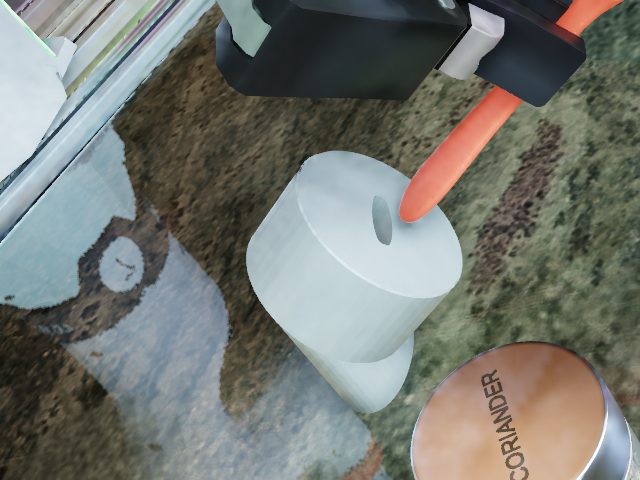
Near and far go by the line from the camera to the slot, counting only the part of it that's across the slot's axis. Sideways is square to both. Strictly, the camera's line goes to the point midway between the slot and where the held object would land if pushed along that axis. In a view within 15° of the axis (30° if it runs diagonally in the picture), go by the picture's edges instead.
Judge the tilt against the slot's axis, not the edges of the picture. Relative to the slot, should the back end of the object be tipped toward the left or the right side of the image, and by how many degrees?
Toward the left side, 3 degrees

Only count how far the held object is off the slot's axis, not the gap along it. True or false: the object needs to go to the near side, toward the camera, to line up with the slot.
True

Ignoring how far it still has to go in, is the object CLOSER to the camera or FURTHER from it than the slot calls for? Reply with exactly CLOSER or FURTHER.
FURTHER

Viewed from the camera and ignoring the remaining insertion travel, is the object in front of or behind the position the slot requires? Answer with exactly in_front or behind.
behind

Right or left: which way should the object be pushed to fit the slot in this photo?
It should be pushed to the left.

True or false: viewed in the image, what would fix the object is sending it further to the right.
False
